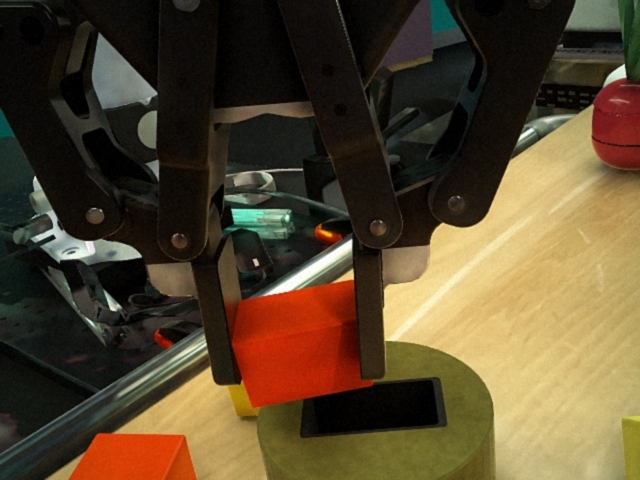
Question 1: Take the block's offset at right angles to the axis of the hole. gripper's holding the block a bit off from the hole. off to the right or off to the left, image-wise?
to the left
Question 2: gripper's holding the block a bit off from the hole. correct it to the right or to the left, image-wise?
to the right
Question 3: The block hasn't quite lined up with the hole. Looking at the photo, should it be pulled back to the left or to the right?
It should be pulled back to the right.
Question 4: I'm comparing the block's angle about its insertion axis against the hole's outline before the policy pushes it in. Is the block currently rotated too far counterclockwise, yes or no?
Yes.
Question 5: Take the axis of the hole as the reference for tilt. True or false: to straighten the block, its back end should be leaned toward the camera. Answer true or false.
false
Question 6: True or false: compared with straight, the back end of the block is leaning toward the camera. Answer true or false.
true
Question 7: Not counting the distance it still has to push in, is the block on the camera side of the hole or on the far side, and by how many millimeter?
On the far side, 5.3 mm.
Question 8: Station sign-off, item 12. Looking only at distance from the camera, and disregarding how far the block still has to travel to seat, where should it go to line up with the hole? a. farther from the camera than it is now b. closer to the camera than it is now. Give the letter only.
b
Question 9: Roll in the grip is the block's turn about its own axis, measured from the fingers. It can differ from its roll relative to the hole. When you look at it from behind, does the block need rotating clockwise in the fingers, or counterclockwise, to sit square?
clockwise
